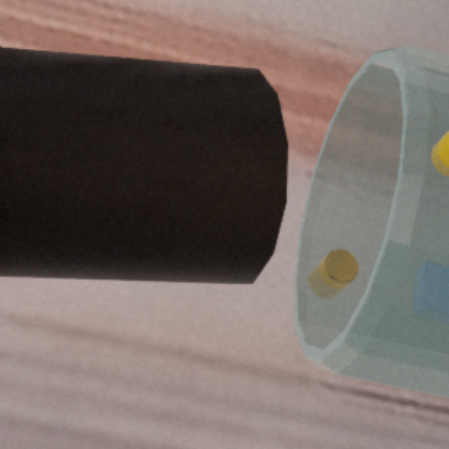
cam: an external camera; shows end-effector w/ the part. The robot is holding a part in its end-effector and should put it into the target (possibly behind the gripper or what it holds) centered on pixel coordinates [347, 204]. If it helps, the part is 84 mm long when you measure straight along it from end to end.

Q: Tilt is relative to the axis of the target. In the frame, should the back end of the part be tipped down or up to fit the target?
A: up
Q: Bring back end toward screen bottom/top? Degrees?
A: Toward screen top, 10°
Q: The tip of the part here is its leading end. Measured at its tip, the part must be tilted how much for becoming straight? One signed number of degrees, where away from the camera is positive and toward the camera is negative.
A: -9°
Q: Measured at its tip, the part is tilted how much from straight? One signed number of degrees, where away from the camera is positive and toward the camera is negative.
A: +9°
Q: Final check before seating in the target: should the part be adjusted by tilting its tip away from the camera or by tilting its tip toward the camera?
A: It should be adjusted by tilting its tip 9° toward the camera.
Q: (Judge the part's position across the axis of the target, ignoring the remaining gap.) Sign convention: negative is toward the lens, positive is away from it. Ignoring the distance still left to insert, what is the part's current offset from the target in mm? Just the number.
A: -3.6
